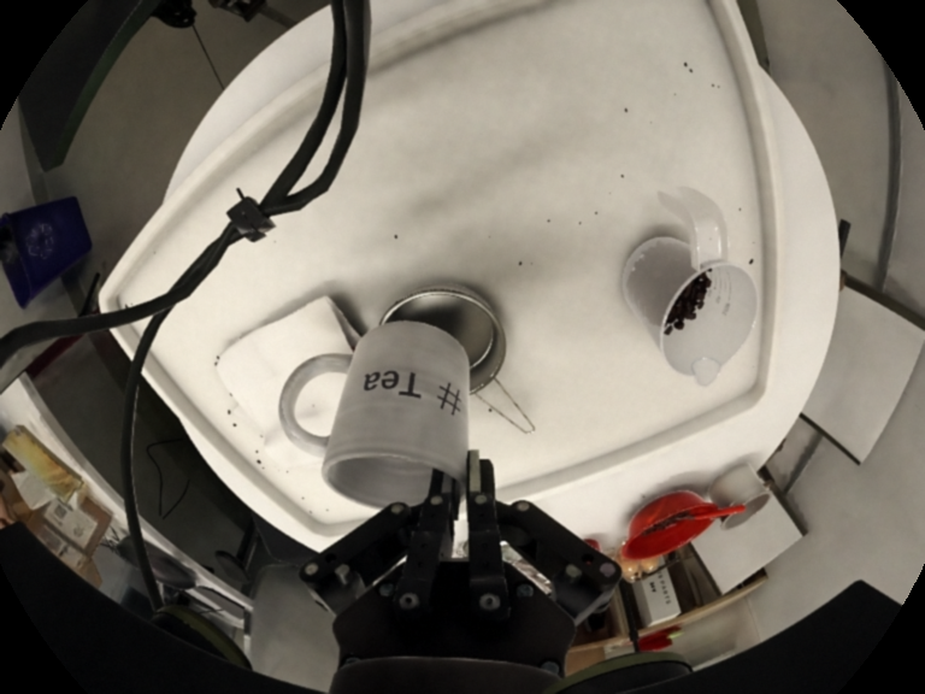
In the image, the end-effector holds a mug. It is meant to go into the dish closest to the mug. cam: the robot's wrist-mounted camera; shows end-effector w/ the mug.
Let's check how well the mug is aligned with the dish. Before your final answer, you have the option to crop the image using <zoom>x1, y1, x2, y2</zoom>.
<zoom>220, 250, 530, 560</zoom>
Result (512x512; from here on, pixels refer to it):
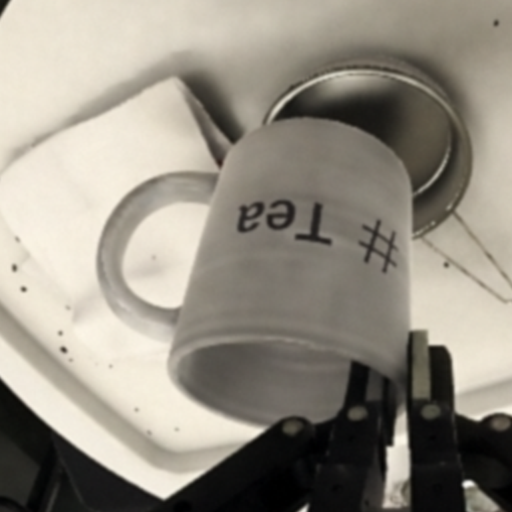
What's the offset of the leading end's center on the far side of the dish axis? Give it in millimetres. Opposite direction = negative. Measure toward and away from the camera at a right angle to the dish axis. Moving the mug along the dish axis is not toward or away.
4.0
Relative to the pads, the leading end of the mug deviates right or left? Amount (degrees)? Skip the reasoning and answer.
0°
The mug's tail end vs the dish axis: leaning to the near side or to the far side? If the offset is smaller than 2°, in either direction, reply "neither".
Far side
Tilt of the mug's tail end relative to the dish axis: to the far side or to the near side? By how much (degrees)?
12° to the far side
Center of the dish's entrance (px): (363, 167)
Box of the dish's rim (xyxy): [264, 75, 461, 243]
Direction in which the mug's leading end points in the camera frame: [0.01, -0.69, 0.72]
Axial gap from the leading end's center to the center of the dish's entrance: 16.2 mm
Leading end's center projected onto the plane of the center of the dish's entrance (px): (319, 168)
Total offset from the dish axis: 19.8 mm
